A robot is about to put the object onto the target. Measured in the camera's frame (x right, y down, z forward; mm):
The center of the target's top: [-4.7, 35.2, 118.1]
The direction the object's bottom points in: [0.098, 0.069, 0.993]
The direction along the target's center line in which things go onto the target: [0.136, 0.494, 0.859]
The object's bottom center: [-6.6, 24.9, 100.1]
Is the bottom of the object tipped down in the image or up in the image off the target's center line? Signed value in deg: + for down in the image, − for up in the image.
-25.8
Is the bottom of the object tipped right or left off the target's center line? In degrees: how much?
left, 1.4°
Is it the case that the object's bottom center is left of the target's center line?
no
